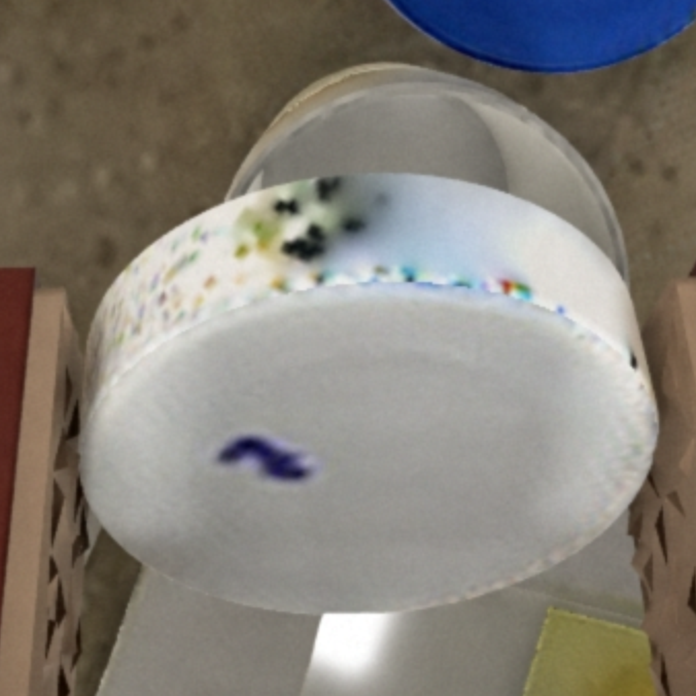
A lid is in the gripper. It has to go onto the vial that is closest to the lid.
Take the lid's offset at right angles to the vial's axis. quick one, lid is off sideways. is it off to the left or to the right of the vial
to the left

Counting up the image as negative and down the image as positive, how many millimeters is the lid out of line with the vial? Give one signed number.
+1 mm

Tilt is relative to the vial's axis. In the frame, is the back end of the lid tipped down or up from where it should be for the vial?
down

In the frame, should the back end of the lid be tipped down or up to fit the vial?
up
